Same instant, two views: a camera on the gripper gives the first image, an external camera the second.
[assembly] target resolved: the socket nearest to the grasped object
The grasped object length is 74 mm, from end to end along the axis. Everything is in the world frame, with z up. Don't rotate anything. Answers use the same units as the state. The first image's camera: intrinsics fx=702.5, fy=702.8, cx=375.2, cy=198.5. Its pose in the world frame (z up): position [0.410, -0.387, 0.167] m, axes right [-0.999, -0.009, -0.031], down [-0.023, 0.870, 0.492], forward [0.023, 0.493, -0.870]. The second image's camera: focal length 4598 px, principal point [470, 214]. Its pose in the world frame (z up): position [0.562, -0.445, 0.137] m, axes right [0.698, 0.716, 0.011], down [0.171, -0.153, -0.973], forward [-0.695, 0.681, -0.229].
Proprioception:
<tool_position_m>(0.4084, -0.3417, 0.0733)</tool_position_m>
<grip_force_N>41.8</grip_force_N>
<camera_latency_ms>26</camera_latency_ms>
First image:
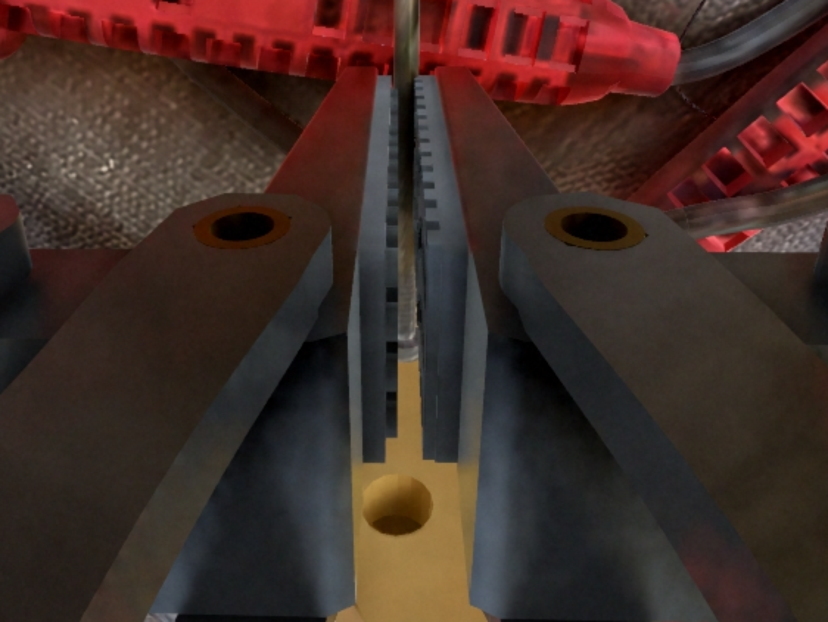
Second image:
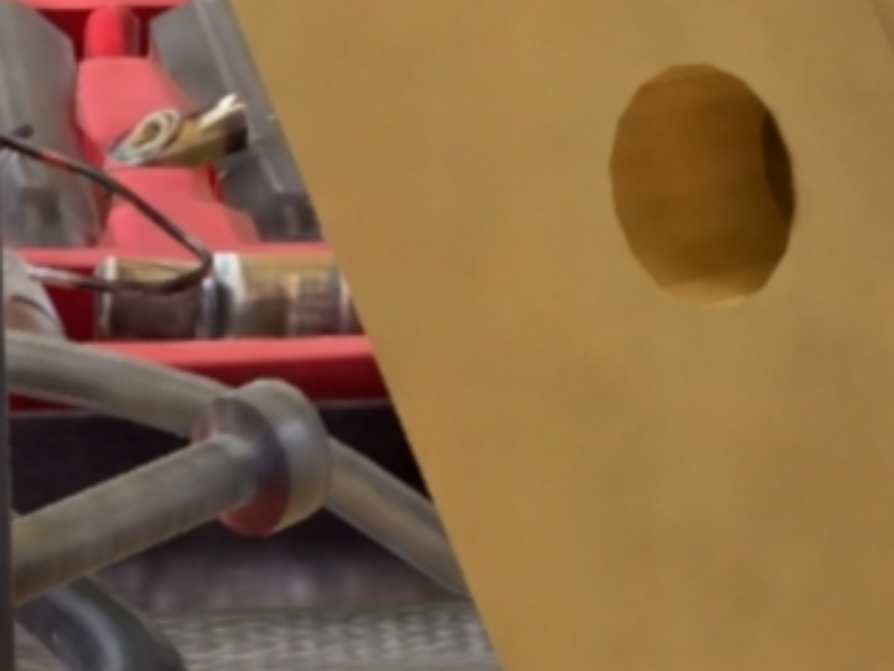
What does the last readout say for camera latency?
26 ms
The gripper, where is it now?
(0.4084, -0.3417, 0.0733)
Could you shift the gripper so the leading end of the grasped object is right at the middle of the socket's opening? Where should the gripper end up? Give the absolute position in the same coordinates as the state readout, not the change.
(0.4089, -0.3146, 0.0817)
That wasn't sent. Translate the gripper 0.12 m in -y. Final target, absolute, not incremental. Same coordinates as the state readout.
(0.4084, -0.4617, 0.0733)
